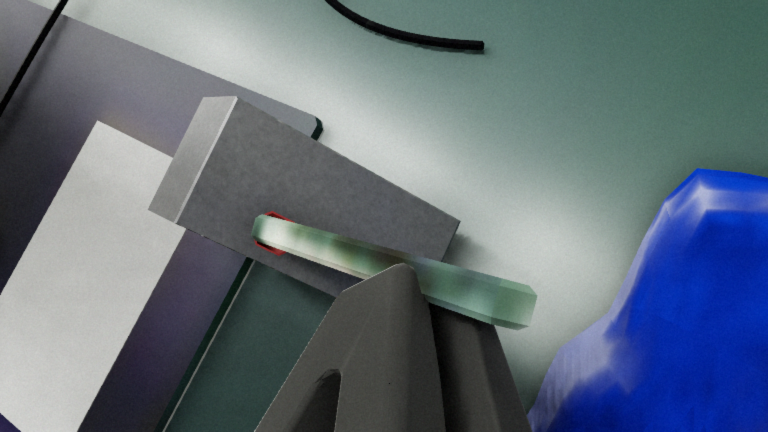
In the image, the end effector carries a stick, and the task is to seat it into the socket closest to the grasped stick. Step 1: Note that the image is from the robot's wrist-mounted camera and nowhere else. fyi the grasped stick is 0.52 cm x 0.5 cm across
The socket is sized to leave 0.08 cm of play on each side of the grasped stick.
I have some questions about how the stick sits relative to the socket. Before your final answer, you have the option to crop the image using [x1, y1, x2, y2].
[160, 180, 330, 350]
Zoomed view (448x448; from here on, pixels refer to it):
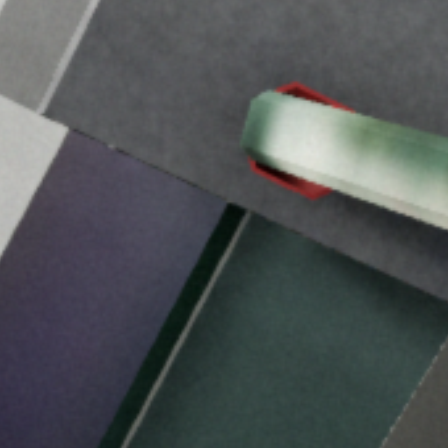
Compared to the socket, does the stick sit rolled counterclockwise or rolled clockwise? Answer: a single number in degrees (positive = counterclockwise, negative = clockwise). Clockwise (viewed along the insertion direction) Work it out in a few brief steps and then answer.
Across its leading end, its midline runs from (270, 164) to (289, 95)
Matched to the socket, that would run from (265, 162) to (295, 97)
So it's rolled about 11° counterclockwise
So: 11
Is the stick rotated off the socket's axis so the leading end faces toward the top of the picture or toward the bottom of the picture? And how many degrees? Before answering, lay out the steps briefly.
Leading end at (280, 129)
20 mm back along its center line: (388, 163)
If it were straight, that would be at (385, 169)
The difference has a component of 6.7 px toward the top of the picture
At about 16.03 px/mm, that's 6.7 / 16.03 = 0.4 mm
Its tail end leans asin(0.4 / 20) = 1° that way, so its leading end points toward the bottom of the picture
So: 1° down
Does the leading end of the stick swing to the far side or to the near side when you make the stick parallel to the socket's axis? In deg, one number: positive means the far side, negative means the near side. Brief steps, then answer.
If it were straight, the stick would be seen about 20° from end-on
It's seen about 21° from end-on
Its tail end leans 21 - 20 = 1° to the far side, so its leading end points to the near side
So: 1
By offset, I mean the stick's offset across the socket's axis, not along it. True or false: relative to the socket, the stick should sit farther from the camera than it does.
True
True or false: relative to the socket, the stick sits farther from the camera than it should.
False
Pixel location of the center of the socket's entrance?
(304, 141)
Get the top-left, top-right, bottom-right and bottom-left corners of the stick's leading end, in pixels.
(255, 86), (323, 104), (304, 172), (236, 155)
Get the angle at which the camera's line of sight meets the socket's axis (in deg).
21
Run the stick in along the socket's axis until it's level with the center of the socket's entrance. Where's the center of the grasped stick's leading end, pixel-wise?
(245, 116)
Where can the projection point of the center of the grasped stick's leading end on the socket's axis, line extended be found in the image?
(341, 155)
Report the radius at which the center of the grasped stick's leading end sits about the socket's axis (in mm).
5.0
